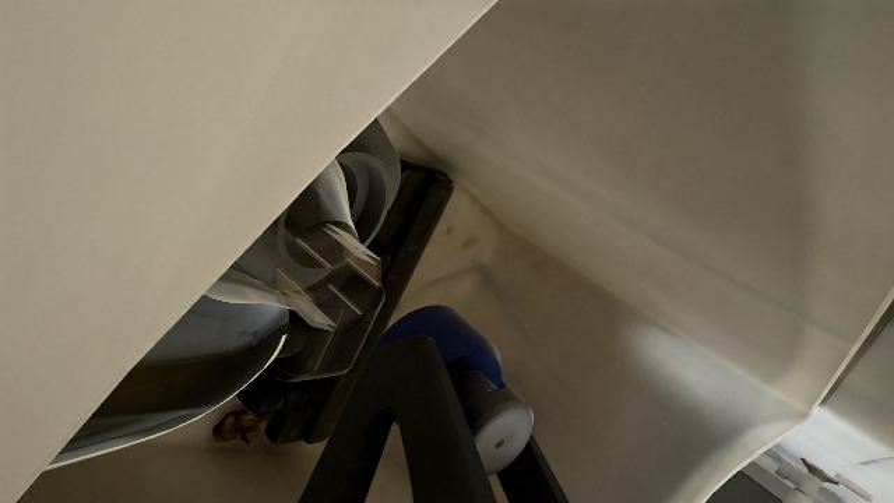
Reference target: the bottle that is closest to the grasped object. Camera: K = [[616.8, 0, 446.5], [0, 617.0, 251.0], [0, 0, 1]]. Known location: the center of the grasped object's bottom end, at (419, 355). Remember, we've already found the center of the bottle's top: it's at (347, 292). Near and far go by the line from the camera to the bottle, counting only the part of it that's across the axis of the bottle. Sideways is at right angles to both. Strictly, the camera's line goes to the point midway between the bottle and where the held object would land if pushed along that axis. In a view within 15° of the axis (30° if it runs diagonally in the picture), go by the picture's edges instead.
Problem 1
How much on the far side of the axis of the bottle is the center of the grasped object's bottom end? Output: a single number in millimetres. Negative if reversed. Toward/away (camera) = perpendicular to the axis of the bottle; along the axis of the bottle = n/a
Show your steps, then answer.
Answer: Leading end at (419, 355), bottle at (347, 292)
Gap along the axis ≈ 17.4 mm
Pushed straight on, it lands at (371, 312)
Its miss has a component of 31.6 px farther from the camera
Scale that way ≈ 2.46 px/mm
Offset = 31.6 / 2.46 = 12.8 mm
So: 12.8
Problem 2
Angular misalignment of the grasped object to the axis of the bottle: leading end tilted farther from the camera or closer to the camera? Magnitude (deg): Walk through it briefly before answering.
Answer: If it were straight, the grasped object would be seen about 63° from end-on
It's seen about 49° from end-on
Its rear end leans 63 - 49 = 14° closer to the camera, so its leading end points farther from the camera
So: 14° farther
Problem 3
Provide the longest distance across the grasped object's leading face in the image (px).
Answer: 118
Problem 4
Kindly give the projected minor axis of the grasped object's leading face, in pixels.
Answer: 77
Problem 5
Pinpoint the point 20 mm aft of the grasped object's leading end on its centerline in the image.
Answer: (469, 410)
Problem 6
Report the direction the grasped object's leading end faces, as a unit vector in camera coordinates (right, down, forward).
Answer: [-0.54, -0.44, 0.72]
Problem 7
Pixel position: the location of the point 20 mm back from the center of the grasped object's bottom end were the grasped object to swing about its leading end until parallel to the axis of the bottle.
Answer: (483, 412)
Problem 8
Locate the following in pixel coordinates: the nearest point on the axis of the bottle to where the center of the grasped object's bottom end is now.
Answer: (397, 337)
